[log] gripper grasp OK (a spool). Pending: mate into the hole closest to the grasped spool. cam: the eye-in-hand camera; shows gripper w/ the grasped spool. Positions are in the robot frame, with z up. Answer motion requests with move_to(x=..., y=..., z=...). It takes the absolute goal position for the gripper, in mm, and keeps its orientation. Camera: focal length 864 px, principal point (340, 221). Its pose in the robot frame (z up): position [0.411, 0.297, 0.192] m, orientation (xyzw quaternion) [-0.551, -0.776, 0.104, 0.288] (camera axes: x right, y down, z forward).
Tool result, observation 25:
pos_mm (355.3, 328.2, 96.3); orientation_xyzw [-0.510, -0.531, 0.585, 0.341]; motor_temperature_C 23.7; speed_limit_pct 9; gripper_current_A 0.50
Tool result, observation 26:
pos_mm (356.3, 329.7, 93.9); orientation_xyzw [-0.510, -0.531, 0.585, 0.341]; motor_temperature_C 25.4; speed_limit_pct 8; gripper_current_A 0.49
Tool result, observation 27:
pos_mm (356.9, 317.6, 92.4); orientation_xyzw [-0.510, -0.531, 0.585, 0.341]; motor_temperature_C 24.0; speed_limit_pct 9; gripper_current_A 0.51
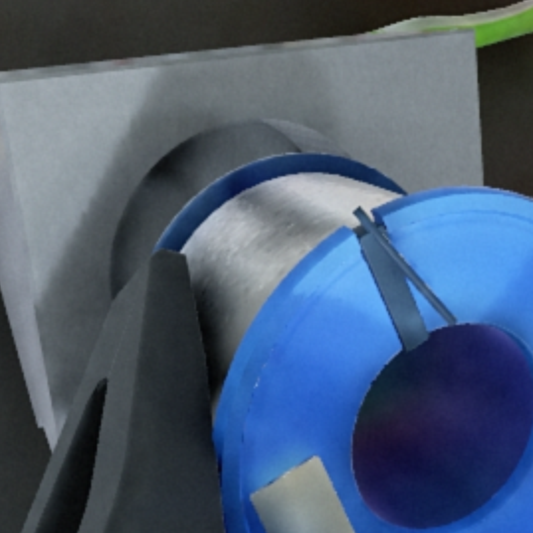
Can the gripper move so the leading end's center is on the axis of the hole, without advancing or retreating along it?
move_to(x=354.2, y=319.2, z=93.6)

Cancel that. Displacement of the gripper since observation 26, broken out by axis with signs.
(0.6, -12.1, -1.5)
